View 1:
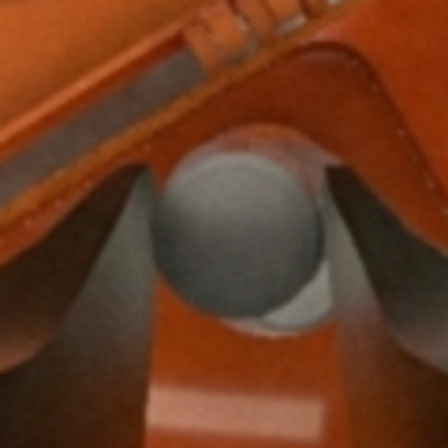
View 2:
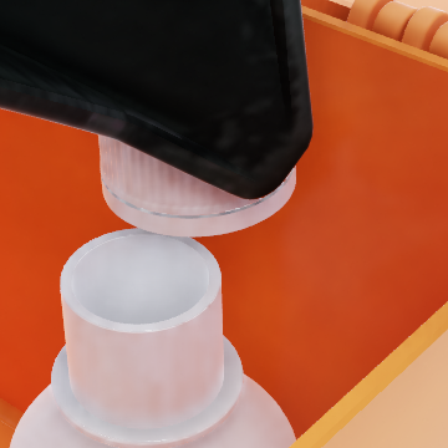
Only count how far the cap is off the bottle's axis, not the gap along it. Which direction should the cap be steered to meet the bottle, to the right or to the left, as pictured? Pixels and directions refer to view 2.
It should be steered to the left.
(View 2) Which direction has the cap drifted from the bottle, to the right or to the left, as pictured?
It has drifted to the right.
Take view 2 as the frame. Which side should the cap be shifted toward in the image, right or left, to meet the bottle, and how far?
Left, 9.1 mm
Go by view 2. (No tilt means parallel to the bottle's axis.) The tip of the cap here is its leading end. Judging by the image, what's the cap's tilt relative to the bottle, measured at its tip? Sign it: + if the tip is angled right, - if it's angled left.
1.7°
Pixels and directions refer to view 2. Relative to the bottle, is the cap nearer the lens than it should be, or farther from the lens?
Farther
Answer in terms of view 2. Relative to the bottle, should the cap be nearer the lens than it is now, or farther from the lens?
Nearer
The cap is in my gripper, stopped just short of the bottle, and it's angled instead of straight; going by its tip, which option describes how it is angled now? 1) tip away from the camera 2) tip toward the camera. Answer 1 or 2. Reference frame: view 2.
2
